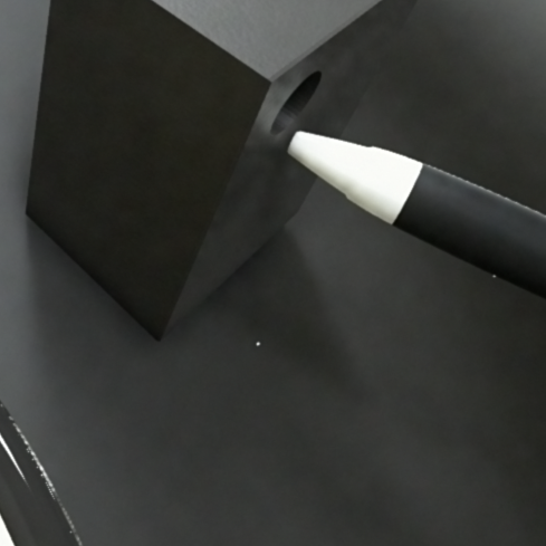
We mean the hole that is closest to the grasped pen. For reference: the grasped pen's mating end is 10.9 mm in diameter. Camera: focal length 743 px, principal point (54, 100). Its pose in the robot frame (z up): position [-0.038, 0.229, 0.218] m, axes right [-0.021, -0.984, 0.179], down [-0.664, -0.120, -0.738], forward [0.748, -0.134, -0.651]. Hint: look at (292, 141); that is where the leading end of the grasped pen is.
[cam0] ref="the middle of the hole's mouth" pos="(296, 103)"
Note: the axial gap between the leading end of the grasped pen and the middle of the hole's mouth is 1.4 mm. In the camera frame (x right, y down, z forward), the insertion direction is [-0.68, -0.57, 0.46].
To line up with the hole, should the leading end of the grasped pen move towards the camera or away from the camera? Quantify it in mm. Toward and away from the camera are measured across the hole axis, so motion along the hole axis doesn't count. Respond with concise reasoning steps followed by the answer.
Leading end at (292, 141), hole at (296, 103)
Gap along the axis ≈ 1.4 mm
Pushed straight in, it lands at (285, 136)
Its miss has a component of 11.6 px away from the camera
Scale that way ≈ 1.44 px/mm
Offset = 11.6 / 1.44 = 8.1 mm
=> 8.1 mm towards
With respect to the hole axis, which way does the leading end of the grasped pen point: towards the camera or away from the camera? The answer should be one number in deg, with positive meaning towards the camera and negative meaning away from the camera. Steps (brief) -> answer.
If it were straight, the grasped pen would be seen about 78° from end-on
It's seen about 85° from end-on
Its tail end leans 85 - 78 = 7° away from the camera, so its leading end points towards the camera
=> 7
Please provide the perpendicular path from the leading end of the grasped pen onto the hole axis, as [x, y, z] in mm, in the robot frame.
[-2.3, 2.5, 8.9]
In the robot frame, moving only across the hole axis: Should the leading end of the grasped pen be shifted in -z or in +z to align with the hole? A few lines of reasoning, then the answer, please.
Move down in the image ≈ -5.1 mm, along [-0.41, 0.44, -0.80]
Move away from the camera ≈ -8.0 mm, along [0.54, -0.59, -0.60]
z: -5.1 × -0.8 + -8.0 × -0.6 = 8.9 mm
=> +z
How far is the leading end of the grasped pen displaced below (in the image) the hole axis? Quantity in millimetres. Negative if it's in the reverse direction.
5.1
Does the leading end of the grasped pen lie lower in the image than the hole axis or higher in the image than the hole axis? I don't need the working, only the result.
lower
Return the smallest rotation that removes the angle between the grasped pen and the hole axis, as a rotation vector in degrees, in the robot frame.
[4, -4, -12]
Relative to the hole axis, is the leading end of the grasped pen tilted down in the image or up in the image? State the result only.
down
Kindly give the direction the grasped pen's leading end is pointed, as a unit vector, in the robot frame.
[0.58, 0.81, -0.09]
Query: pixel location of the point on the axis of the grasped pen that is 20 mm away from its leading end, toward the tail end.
(418, 199)
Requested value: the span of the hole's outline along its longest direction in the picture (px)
81
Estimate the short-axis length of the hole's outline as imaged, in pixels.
19
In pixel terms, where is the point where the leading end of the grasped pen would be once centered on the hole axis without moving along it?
(303, 109)
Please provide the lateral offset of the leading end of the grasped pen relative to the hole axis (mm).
9.5
